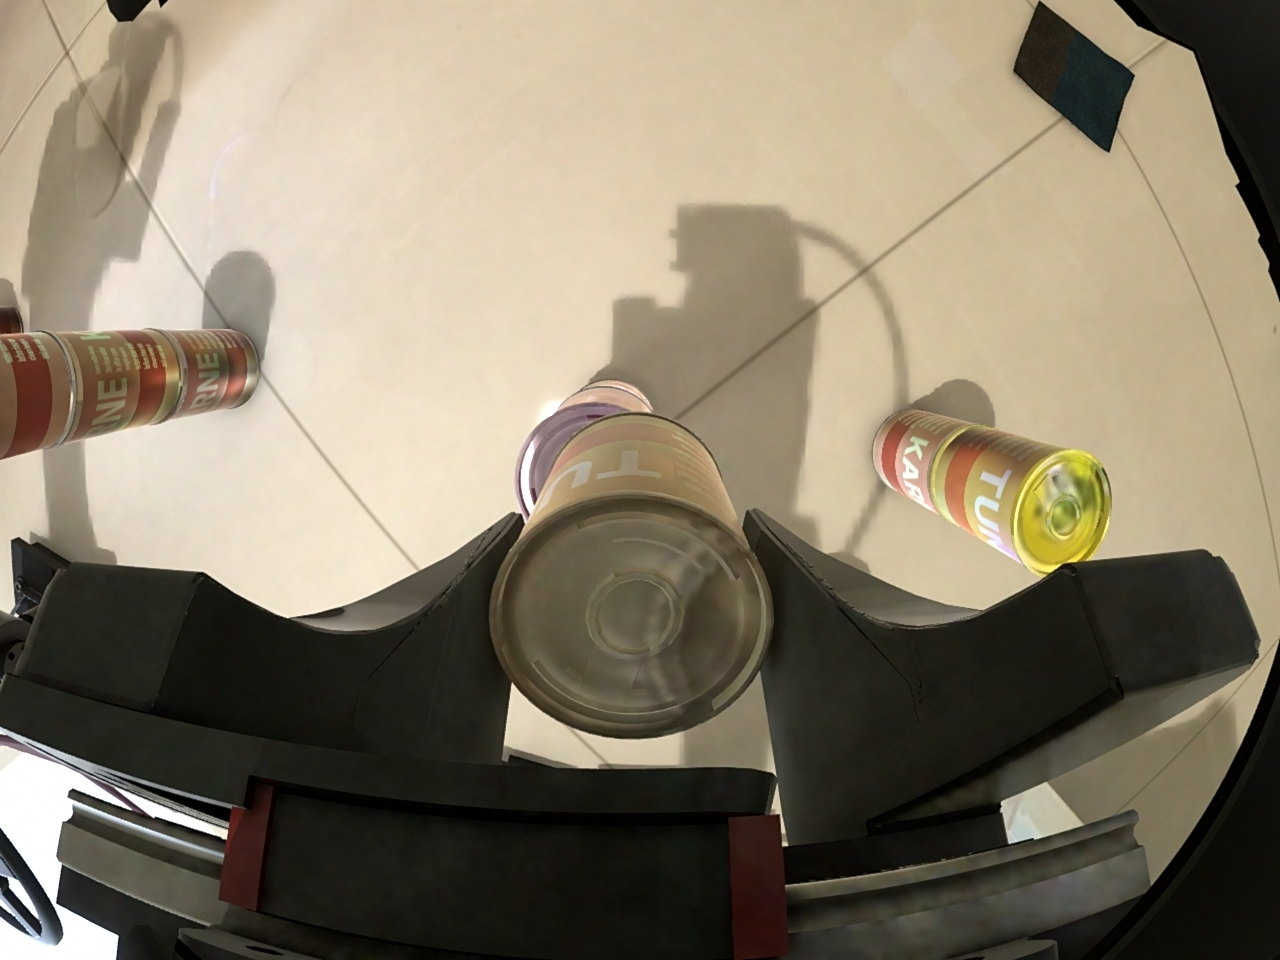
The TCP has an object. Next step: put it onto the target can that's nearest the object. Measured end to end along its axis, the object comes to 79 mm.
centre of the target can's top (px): [594, 483]
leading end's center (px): [634, 498]
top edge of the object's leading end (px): [634, 410]
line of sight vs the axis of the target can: 13°
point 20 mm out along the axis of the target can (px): [590, 498]
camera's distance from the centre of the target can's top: 20.8 cm
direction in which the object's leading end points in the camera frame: [0.00, -0.29, 0.96]

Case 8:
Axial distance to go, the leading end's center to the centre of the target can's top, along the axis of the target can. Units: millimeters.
Hard to tell from nearly end-on: roughly 12 to 34 mm. A side view would help.
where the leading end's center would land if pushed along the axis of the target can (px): [634, 485]

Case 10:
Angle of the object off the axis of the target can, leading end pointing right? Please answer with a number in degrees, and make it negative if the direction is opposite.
1

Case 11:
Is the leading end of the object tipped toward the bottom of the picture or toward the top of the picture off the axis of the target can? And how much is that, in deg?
up, 5°

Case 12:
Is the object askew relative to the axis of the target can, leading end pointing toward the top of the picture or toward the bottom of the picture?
up

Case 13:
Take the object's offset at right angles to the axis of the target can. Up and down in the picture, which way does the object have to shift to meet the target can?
Up

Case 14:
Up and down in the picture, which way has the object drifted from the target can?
Down
